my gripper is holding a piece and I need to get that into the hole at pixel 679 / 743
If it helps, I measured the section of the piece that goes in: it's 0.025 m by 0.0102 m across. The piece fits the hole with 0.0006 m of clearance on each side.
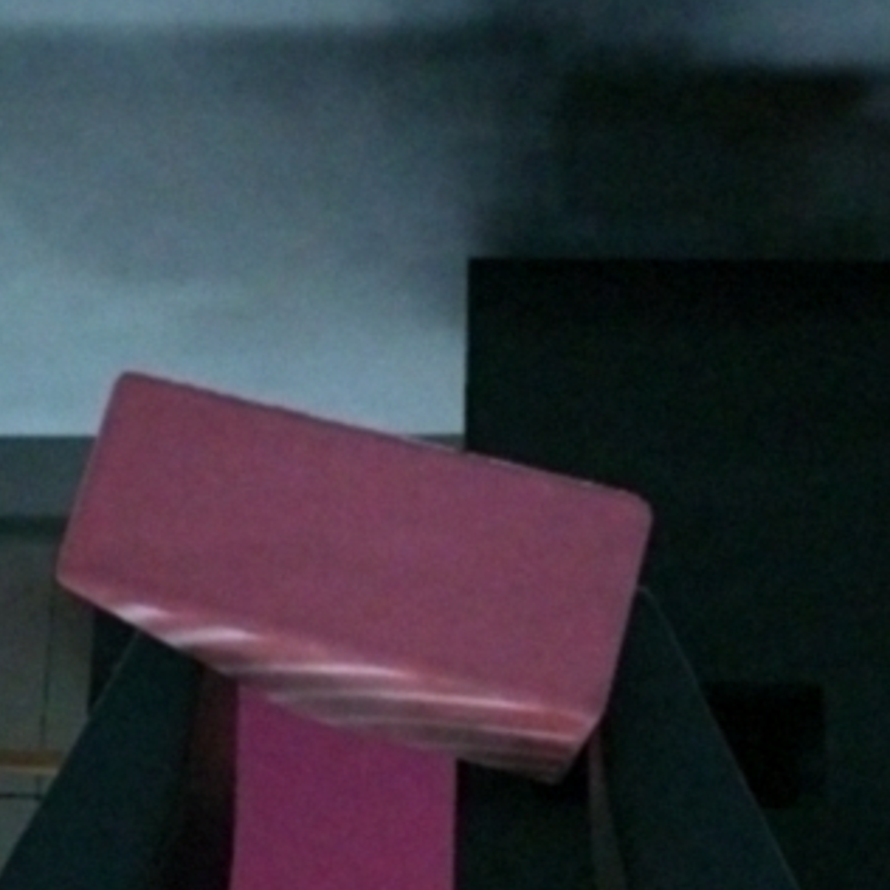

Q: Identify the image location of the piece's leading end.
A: x=440, y=695
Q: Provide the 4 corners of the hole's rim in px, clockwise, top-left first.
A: x=535, y=677, x=824, y=683, x=826, y=810, x=533, y=803
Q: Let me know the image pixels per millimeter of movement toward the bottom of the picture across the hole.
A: 11.1
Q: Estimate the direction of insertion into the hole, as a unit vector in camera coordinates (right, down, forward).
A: [0.04, 0.19, 0.98]
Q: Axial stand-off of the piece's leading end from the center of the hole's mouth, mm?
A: Can't tell exactly when looking along the axis: roughly 0 to 10 mm. A side view would help.
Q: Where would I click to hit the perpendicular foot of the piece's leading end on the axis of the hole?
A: x=681, y=741
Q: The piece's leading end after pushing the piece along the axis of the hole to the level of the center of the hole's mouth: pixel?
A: x=441, y=697
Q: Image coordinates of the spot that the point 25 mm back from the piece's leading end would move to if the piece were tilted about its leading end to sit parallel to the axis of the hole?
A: x=421, y=665
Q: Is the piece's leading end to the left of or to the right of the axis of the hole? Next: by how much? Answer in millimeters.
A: 21.6 mm left
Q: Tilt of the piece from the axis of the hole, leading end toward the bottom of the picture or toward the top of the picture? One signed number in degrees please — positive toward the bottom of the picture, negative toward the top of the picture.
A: 0
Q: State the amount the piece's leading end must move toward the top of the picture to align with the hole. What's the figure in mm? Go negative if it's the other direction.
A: -4.2
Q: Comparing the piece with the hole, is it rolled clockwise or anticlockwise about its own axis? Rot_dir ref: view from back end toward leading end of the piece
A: clockwise
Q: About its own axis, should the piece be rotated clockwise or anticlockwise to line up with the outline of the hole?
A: anticlockwise
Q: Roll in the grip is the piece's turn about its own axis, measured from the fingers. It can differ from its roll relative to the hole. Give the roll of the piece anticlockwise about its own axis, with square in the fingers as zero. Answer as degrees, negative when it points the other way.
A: -16
